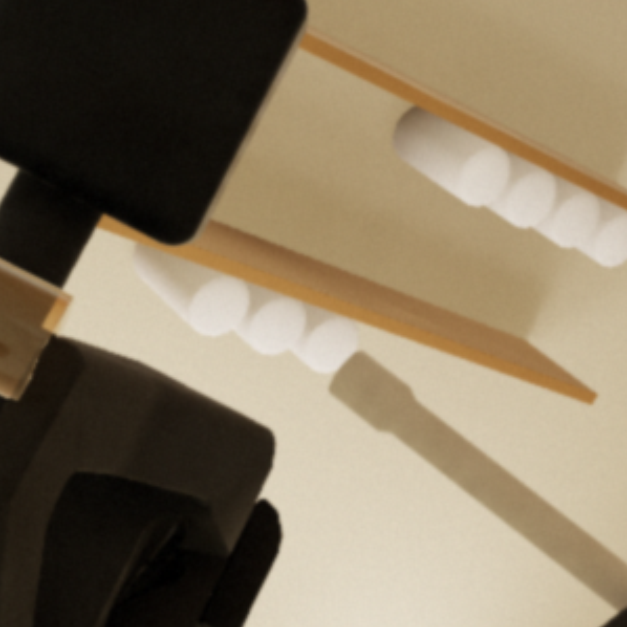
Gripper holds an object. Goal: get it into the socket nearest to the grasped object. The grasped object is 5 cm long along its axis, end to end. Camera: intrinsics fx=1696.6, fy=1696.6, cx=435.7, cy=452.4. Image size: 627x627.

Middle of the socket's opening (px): (44, 349)
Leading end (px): (344, 370)
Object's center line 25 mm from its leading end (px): (602, 572)
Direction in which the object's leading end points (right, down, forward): [-0.77, -0.60, 0.22]
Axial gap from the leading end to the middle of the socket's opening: 21 mm
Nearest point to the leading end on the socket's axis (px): (300, 464)
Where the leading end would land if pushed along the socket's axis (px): (84, 252)
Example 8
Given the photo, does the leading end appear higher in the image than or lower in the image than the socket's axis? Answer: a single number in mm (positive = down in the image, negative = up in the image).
-8
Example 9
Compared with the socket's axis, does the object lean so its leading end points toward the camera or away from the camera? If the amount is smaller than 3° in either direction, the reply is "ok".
Away
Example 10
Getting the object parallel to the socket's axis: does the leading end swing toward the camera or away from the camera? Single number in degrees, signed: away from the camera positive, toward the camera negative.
-19
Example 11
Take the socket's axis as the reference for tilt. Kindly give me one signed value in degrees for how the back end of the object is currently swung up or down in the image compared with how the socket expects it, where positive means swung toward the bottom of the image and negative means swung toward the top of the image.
+13°
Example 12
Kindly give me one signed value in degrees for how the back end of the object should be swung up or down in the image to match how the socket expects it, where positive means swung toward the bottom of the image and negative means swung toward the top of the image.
-13°
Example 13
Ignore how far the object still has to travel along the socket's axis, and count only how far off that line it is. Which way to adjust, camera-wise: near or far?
Far.
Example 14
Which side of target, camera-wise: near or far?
Near.
